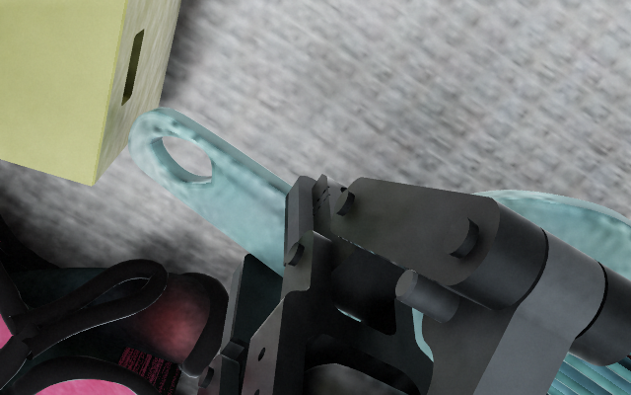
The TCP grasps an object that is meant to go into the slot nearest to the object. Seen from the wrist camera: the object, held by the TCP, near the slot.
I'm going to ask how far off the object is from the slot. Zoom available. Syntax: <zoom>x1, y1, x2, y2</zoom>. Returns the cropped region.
<zoom>10, 0, 360, 350</zoom>
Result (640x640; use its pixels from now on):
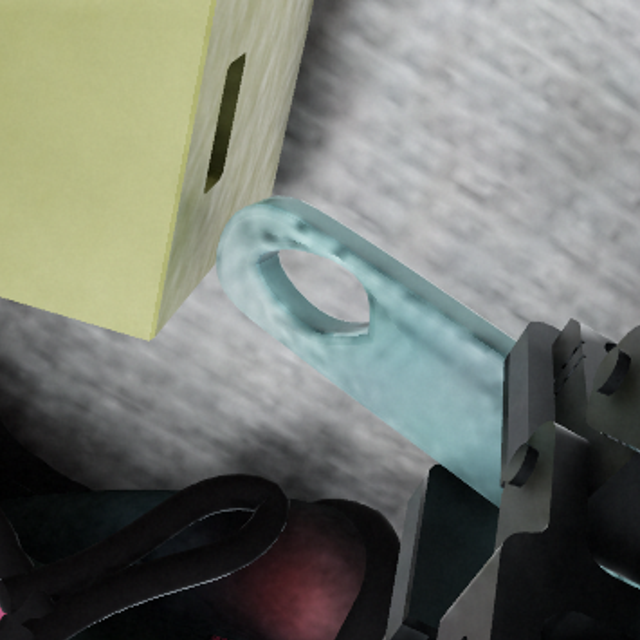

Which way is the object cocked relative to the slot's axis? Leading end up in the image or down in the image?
Up

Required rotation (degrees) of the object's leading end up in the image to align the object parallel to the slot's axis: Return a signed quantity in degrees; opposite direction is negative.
-18.1

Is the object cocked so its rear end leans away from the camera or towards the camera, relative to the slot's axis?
Towards

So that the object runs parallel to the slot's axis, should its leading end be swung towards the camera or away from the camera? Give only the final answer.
Towards

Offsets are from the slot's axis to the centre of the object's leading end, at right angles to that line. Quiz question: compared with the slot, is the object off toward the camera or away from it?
Away from it

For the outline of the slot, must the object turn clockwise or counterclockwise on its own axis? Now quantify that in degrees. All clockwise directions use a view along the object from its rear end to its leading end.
Counterclockwise, 1.6 degrees
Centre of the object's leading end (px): (233, 224)
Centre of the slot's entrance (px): (225, 123)
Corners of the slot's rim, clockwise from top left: (228, 65), (247, 50), (222, 177), (202, 196)
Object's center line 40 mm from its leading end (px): (446, 376)
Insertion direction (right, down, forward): [-0.95, -0.29, -0.08]
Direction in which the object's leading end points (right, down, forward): [-0.81, -0.58, 0.02]
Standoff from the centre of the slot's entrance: 5 mm
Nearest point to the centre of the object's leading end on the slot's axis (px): (256, 133)
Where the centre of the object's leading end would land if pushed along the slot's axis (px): (202, 215)
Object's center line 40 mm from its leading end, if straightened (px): (484, 301)
